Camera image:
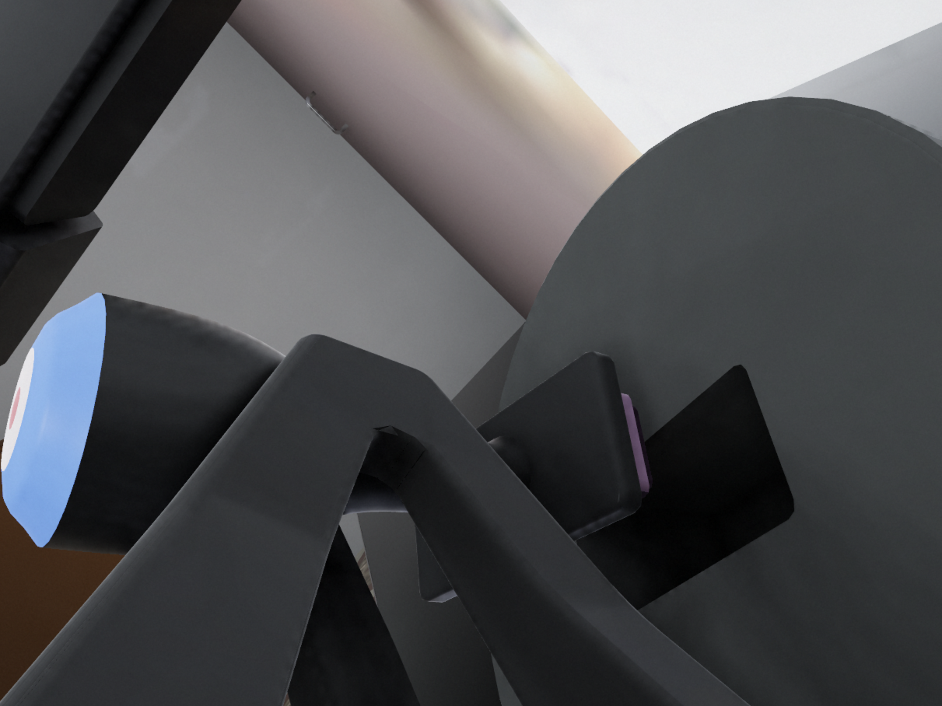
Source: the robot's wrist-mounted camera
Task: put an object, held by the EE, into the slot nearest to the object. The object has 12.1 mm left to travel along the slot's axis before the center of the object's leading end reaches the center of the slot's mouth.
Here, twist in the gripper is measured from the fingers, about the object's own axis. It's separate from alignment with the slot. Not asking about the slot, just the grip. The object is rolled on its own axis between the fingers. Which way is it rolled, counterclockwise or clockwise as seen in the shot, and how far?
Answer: Clockwise, 20.1°
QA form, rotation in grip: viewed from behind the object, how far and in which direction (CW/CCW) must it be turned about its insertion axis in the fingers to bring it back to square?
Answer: 20.1° CCW
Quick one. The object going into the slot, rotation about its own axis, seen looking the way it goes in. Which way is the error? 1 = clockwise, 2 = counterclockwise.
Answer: 1
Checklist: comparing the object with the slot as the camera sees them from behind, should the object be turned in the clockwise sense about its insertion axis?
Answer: No
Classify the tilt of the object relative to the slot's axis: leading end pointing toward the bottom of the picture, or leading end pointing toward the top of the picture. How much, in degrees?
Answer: down, 2.9°
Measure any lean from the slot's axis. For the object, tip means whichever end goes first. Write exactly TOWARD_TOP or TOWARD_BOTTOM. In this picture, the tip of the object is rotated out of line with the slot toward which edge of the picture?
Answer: TOWARD_BOTTOM
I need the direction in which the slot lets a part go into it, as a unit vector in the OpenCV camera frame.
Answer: [0.89, 0.15, 0.43]
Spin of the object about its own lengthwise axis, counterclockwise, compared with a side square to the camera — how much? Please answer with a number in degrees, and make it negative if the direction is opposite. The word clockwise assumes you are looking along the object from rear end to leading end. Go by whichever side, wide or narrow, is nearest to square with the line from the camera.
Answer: 25.7
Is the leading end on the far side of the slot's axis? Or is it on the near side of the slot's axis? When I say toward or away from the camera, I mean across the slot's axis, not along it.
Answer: far side
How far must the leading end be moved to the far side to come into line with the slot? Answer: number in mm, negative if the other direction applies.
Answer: -6.5
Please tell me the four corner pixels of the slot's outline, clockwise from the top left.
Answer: (569, 505), (742, 358), (798, 513), (595, 635)
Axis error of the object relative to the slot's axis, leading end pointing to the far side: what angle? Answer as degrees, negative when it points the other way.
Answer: 8.9
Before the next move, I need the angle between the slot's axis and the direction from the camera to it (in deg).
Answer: 51.9°
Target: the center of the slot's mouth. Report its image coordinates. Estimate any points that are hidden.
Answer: (662, 508)
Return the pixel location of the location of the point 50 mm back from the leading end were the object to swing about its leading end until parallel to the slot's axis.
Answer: (123, 455)
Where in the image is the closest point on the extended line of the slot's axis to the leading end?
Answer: (580, 501)
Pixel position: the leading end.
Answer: (552, 494)
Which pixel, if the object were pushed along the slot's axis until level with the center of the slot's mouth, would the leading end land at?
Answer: (631, 501)
